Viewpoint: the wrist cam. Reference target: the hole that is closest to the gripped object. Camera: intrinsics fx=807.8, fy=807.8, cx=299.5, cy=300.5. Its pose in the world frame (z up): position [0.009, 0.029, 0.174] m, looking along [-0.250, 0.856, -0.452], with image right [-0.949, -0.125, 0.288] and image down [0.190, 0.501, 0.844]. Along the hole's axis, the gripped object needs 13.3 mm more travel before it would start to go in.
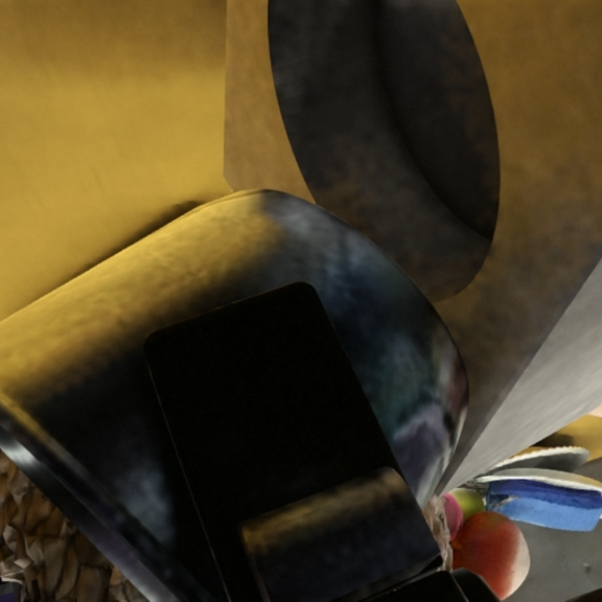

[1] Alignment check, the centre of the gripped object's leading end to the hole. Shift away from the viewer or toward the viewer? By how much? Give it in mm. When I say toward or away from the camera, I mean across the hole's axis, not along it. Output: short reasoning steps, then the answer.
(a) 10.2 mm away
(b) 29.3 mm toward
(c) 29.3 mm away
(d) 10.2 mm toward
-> Leading end at x=340, y=311, hole at x=364, y=115
Gap along the axis ≈ 13.3 mm
Pushed straight in, it lands at x=401, y=285
Its miss has a component of 27.0 px away from the viewer
Scale that way ≈ 2.66 px/mm
Offset = 27.0 / 2.66 = 10.2 mm
So: d

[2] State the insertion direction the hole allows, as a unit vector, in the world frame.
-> [-0.98, 0.00, -0.22]

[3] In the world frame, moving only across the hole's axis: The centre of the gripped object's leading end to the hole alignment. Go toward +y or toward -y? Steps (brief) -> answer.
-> Move toward the bottom of the picture ≈ -30.6 mm, along [-0.19, 0.48, 0.86]
Move away from the viewer ≈ -10.2 mm, along [0.11, 0.88, -0.47]
y: -30.6 × 0.48 + -10.2 × 0.88 = -23.7 mm
So: -y

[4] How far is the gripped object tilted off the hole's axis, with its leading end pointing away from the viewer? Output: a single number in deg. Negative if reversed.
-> 6

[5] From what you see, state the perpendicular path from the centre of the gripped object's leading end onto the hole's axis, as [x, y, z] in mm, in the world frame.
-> [4.8, -23.6, -21.4]

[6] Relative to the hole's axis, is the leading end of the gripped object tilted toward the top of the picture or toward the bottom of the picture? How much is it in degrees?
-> 19° up

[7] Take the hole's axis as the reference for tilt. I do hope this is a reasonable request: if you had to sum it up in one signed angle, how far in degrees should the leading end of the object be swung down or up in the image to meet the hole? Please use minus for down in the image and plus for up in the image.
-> -19°

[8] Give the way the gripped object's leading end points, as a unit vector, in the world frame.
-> [-0.84, -0.07, -0.54]

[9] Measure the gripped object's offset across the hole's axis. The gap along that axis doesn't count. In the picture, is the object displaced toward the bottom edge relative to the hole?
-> Yes

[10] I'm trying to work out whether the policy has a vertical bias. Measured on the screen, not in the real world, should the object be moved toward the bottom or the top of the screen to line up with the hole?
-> Top

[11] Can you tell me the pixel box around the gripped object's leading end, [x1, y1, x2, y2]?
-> [226, 183, 474, 425]

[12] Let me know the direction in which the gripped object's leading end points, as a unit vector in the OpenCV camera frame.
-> [0.65, -0.65, 0.39]

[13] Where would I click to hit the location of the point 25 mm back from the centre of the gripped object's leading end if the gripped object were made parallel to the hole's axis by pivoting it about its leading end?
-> x=216, y=367
